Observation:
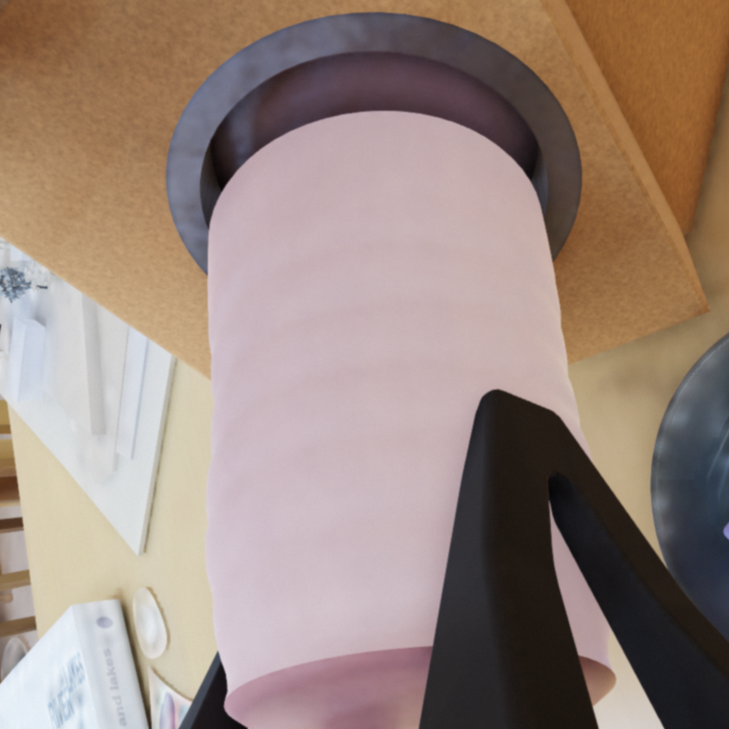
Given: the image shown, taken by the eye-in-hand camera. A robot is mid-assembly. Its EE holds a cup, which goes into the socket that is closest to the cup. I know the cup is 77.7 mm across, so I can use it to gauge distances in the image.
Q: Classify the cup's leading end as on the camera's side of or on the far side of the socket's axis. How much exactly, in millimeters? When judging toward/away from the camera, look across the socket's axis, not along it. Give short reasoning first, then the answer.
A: Leading end at x=376, y=250, socket at x=373, y=212
Gap along the axis ≈ 2.4 mm
Pushed straight in, it lands at x=376, y=243
Its miss has a component of 30.8 px away from the camera
Scale that way ≈ 3.24 px/mm
Offset = 30.8 / 3.24 = 9.5 mm
So: far side, 9.5 mm
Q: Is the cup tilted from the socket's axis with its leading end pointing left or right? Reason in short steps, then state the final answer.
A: Leading end at x=376, y=250
50 mm back along its center line: x=389, y=430
If it were straight, that would be at x=376, y=427
The difference has a component of 13.8 px right
At about 5.06 px/mm, that's 13.8 / 5.06 = 2.7 mm
Its tail end leans asin(2.7 / 50) = 3° that way, so its leading end points left
So: left
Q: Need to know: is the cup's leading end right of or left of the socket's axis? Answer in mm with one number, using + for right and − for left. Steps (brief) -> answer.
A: Leading end at x=376, y=250, socket at x=373, y=212
Gap along the axis ≈ 2.4 mm
Pushed straight in, it lands at x=376, y=243
Its miss has a component of 2.7 px right
Scale that way ≈ 4.27 px/mm
Offset = 2.7 / 4.27 = 0.6 mm
So: 0.6
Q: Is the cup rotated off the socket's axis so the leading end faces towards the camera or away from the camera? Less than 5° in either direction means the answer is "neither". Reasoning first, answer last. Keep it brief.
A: Leading end at x=376, y=250
50 mm back along its center line: x=389, y=430
If it were straight, that would be at x=376, y=427
The difference has a component of 4.0 px away from the camera
At about 2.78 px/mm, that's 4.0 / 2.78 = 1.4 mm
Its tail end leans asin(1.4 / 50) = 2° that way, so its leading end points towards the camera
So: neither
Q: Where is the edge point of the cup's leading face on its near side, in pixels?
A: x=377, y=107
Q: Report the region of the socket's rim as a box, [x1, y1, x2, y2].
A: [200, 52, 547, 324]
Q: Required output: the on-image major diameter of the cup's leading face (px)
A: 333 px
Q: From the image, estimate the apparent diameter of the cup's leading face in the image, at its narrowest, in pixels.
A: 240 px
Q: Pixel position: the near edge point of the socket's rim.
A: x=374, y=50
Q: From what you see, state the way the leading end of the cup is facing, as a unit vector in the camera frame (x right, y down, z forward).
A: [-0.05, -0.81, 0.58]
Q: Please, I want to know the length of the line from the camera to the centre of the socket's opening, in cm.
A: 17.7 cm
